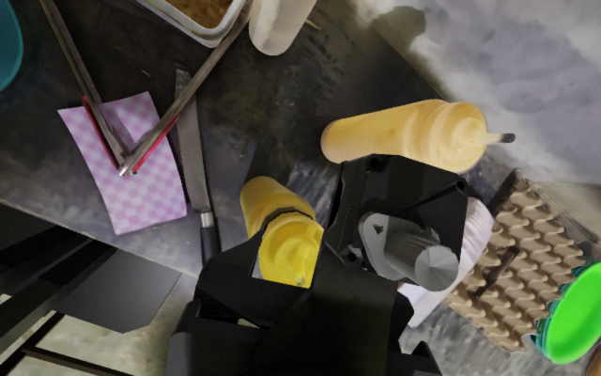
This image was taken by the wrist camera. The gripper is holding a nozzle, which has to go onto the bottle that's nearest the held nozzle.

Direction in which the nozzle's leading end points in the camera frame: [-0.09, -0.09, 0.99]
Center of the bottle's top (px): (291, 240)
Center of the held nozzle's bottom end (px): (294, 250)
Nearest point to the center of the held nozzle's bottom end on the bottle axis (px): (294, 244)
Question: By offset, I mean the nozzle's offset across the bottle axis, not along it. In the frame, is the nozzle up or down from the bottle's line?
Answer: It's down from the line in the frame.
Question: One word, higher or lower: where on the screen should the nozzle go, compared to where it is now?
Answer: higher
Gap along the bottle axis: 0.0089 m
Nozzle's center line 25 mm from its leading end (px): (297, 263)
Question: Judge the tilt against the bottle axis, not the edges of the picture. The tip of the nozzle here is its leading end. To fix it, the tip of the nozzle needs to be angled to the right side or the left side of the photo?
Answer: It needs to be angled to the left side.
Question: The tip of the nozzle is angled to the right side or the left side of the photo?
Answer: It is angled to the right side.
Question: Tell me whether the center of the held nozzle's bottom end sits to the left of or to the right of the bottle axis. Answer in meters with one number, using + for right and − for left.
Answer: 0.0005
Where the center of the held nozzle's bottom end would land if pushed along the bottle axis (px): (292, 246)
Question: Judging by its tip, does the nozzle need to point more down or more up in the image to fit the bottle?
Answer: up
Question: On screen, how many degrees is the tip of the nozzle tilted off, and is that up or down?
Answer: 4°, down
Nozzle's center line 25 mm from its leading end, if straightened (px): (303, 265)
